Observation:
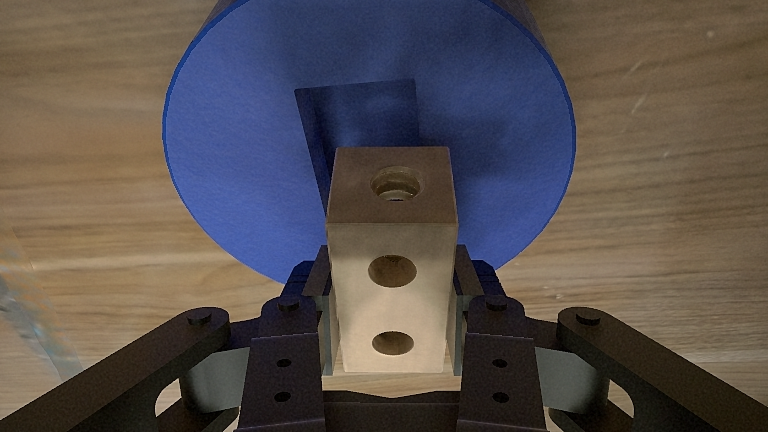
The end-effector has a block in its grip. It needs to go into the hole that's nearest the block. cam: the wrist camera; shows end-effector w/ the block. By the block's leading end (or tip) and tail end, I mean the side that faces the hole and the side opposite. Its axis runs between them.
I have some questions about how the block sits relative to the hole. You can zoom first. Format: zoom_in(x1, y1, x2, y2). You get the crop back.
zoom_in(170, 0, 530, 360)
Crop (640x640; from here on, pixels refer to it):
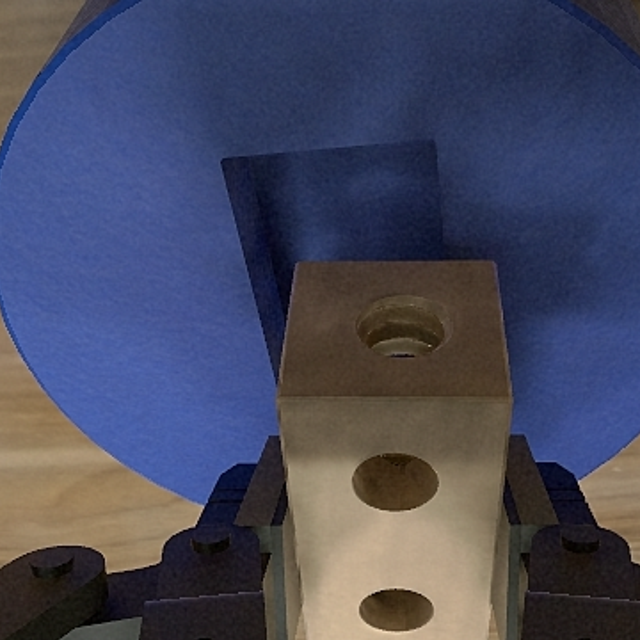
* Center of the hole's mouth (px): (354, 316)
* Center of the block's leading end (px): (396, 407)
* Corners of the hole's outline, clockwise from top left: (219, 158), (435, 138), (458, 439), (292, 450)
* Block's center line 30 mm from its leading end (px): (395, 551)
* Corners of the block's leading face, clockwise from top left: (295, 258), (496, 258), (475, 522), (320, 521)
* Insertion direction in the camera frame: [0.02, -0.68, 0.73]
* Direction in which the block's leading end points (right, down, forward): [0.02, -0.68, 0.74]
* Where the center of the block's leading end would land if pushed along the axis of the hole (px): (397, 361)
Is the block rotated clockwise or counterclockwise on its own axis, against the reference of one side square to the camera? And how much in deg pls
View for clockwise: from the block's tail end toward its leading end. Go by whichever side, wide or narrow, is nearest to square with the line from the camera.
Counterclockwise, 1°
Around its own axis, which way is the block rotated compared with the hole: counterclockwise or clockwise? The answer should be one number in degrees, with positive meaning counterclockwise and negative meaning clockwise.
-5
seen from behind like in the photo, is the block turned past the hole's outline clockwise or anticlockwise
clockwise
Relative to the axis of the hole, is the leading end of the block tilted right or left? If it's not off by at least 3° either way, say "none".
none
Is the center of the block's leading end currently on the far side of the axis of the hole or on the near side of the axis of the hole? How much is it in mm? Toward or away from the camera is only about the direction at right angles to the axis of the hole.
Far side, 9.8 mm
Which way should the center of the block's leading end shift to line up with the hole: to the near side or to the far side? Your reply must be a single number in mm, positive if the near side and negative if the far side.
9.8
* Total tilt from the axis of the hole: 0°
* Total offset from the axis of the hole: 12.5 mm
